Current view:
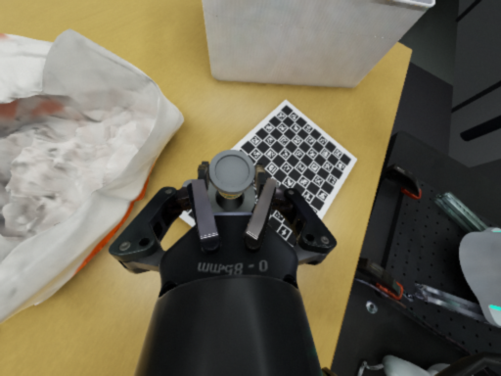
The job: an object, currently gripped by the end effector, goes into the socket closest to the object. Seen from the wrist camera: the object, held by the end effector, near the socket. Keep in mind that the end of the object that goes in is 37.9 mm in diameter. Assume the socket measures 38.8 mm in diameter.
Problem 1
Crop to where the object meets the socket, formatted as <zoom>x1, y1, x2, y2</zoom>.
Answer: <zoom>180, 150, 280, 250</zoom>
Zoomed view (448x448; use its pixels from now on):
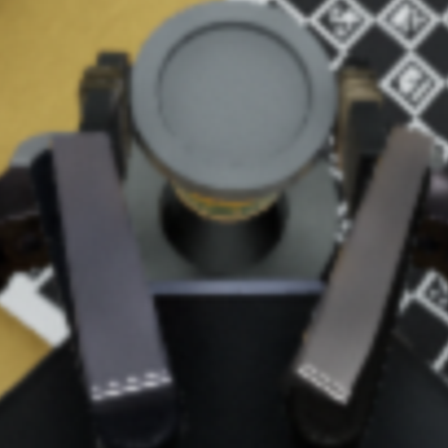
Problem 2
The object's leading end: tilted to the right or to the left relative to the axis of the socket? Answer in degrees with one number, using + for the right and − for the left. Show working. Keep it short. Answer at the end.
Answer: Leading end at (228, 164)
50 mm back along its center line: (234, 100)
If it were straight, that would be at (238, 101)
The difference has a component of 4.4 px to the left
At about 4.22 px/mm, that's 4.4 / 4.22 = 1.0 mm
Its back end leans asin(1.0 / 50) = 1° that way, so its leading end points to the right
=> 1
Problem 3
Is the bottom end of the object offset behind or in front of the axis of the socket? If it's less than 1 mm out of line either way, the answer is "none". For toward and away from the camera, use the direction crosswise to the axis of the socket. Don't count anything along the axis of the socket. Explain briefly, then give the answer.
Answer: Leading end at (228, 164), socket at (224, 208)
Gap along the axis ≈ 2.0 mm
Pushed straight in, it lands at (228, 166)
Its miss has a component of 41.5 px away from the viewer
Scale that way ≈ 3.16 px/mm
Offset = 41.5 / 3.16 = 13.1 mm
=> behind
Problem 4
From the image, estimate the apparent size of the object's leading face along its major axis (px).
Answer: 117 px
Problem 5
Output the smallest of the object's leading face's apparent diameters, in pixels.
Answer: 110 px
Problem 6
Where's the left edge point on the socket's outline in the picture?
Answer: (159, 197)
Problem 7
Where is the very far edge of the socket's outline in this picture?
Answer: (234, 148)
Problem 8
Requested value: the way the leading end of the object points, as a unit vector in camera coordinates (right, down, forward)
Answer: [-0.14, 0.30, 0.94]
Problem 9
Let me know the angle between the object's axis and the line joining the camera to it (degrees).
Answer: 18°
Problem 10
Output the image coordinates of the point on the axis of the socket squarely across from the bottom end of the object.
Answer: (224, 206)
